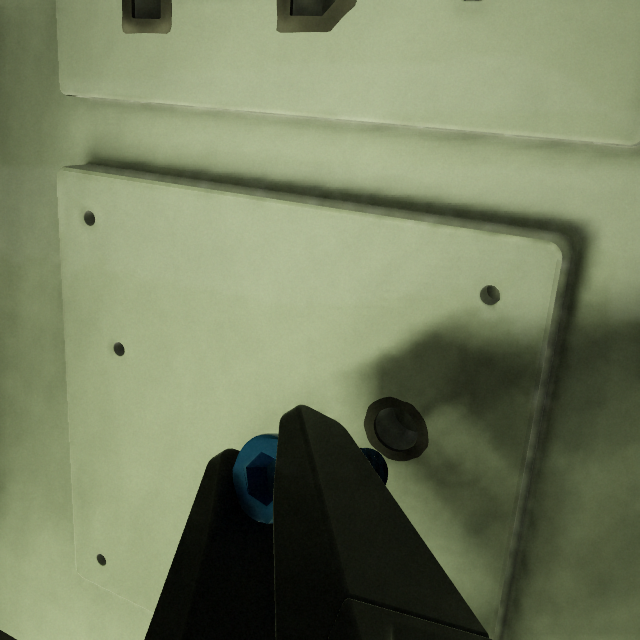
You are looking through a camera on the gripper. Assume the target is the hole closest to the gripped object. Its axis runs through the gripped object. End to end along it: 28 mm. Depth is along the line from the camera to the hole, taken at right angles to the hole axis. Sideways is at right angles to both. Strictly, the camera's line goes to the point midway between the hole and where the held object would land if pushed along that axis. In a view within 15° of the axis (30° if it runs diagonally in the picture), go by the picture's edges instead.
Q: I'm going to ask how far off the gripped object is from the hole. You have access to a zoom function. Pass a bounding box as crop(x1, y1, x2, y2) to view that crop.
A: crop(320, 380, 470, 530)
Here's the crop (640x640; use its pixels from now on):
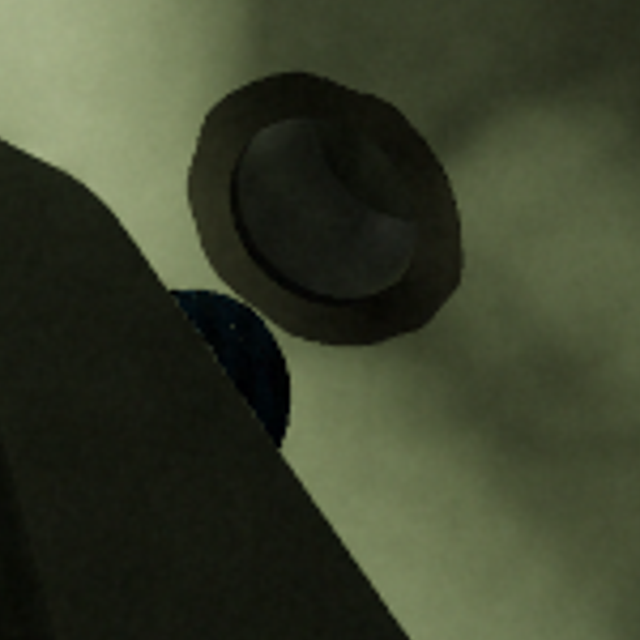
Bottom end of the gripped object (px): (209, 390)
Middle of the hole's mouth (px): (321, 212)
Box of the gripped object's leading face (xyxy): [128, 289, 294, 492]
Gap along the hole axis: 9 mm
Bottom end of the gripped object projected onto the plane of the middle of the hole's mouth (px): (293, 303)
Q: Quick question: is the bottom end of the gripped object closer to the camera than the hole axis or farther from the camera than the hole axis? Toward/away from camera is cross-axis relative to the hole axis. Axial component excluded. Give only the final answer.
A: Farther
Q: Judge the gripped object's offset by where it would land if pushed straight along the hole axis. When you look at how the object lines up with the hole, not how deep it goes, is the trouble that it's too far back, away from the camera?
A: Yes
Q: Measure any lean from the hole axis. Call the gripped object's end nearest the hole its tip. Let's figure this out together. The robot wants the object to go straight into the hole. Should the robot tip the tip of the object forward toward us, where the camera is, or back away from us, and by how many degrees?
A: Forward toward us, 10 degrees.
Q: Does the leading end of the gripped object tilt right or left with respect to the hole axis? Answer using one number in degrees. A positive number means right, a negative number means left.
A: 21
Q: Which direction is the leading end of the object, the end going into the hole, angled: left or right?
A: right
